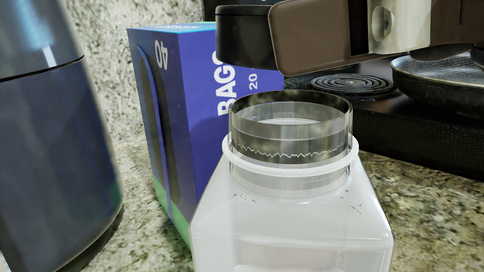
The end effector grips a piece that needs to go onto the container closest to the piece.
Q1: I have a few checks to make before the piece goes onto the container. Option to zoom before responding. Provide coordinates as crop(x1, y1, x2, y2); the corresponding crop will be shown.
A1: crop(190, 0, 460, 270)
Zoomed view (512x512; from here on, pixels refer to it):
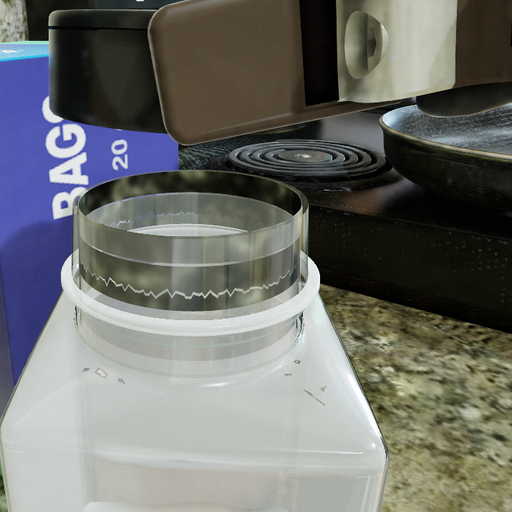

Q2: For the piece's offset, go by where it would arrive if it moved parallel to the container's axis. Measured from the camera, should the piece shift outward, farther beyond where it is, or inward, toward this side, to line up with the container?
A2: Inward

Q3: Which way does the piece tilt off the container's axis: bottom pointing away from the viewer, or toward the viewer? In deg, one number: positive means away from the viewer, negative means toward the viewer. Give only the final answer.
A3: -1.3

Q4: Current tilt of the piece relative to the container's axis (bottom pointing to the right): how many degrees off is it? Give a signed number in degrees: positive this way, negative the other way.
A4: -4.4

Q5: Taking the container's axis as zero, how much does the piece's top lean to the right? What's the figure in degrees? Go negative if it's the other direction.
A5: 4.4
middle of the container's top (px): (187, 198)
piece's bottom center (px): (176, 113)
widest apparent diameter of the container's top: 236 px
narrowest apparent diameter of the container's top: 70 px
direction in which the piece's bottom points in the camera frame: [-0.03, 0.93, 0.38]
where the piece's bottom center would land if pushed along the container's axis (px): (176, 186)
